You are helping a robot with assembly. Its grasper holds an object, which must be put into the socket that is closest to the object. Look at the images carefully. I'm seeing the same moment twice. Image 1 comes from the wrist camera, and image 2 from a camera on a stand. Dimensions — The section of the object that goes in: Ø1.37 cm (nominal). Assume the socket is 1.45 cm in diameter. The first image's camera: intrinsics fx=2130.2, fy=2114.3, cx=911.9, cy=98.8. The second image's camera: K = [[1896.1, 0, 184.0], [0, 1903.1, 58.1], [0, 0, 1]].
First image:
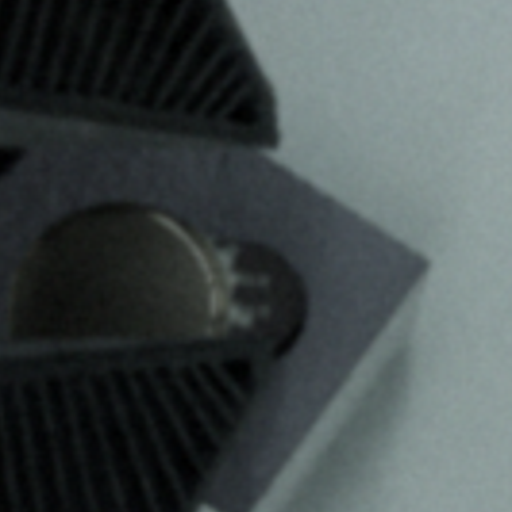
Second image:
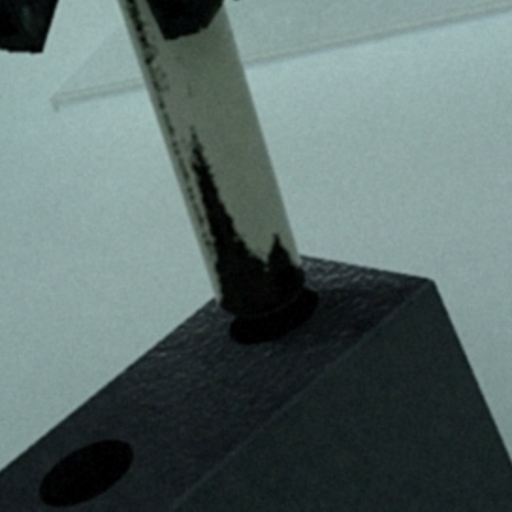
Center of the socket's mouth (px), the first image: (243, 307)
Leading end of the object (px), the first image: (241, 300)
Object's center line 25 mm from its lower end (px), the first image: (200, 302)
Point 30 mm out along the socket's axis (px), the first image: (234, 258)
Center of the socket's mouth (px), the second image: (273, 315)
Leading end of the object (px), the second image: (261, 290)
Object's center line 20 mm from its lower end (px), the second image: (227, 182)
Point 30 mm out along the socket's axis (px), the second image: (193, 144)
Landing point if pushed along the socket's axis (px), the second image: (273, 315)
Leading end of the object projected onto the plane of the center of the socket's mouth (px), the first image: (243, 307)
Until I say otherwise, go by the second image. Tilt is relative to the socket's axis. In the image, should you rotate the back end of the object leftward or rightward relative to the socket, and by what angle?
Leftward, 6.1°
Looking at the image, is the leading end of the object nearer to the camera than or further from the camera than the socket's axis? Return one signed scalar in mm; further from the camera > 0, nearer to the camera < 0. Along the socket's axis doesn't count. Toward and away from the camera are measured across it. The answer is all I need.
0.0
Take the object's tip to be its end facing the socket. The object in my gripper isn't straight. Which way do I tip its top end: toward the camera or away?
Away from the camera.
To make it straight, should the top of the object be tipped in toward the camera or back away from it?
It should be tipped 11.2 degrees back away from the camera.
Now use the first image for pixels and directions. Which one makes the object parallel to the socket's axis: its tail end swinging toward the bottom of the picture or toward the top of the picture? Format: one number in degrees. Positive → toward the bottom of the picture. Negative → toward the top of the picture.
-10.8
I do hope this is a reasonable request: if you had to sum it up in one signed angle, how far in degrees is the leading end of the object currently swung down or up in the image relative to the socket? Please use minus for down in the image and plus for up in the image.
+10.8°
